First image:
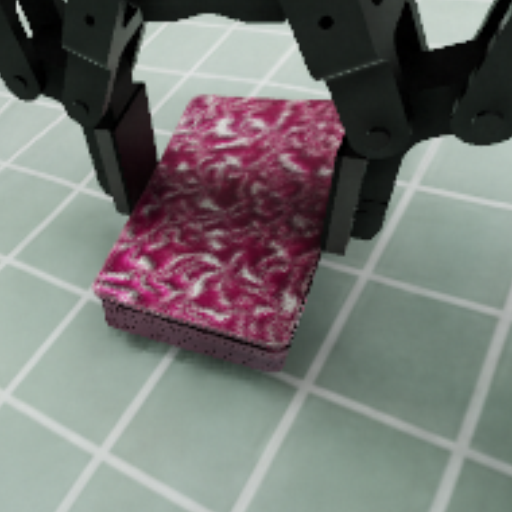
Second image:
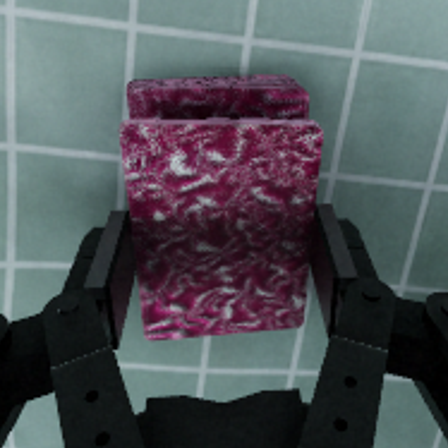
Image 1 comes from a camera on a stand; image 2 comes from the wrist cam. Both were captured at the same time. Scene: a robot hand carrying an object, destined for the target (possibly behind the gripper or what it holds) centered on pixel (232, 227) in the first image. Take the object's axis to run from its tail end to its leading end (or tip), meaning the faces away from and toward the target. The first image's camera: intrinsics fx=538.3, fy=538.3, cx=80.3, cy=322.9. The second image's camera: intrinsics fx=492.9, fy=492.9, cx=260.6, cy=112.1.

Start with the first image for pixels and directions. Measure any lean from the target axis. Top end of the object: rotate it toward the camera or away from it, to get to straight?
Away
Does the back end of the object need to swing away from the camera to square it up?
Yes
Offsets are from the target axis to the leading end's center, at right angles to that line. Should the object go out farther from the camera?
Yes
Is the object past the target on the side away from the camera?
No
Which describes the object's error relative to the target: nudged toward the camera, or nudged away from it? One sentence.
It's nudged toward the camera.
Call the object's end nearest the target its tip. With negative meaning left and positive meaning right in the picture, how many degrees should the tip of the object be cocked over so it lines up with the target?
-3°
